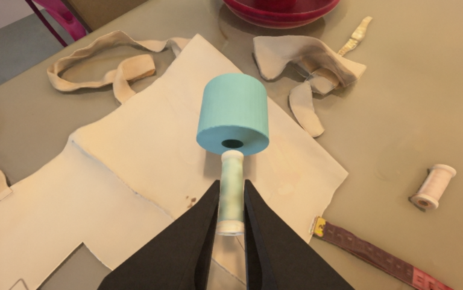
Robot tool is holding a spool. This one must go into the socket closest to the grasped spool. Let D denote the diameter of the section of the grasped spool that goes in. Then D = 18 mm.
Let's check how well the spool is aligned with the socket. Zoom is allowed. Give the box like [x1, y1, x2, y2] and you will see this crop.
[160, 90, 320, 250]
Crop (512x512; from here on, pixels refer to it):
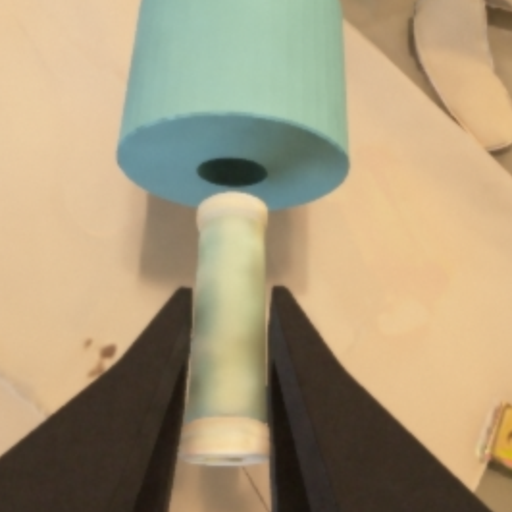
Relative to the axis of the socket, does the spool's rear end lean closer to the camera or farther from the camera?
closer
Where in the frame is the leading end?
[232, 209]
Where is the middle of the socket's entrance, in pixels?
[232, 173]
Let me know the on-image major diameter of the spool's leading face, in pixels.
70 px
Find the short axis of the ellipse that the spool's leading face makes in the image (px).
37 px
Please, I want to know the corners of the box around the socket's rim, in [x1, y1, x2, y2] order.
[196, 157, 267, 186]
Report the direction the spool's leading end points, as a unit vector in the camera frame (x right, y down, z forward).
[0.03, -0.81, 0.58]
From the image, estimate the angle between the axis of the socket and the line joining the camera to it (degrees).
66 degrees
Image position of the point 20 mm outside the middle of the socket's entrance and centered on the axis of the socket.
[228, 245]
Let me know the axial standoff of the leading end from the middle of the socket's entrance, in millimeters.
10.3 mm
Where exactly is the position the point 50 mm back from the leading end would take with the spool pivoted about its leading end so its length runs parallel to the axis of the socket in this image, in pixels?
[220, 424]
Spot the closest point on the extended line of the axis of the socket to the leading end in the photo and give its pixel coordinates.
[230, 209]
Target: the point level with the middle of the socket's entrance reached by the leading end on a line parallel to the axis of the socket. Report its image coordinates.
[234, 172]
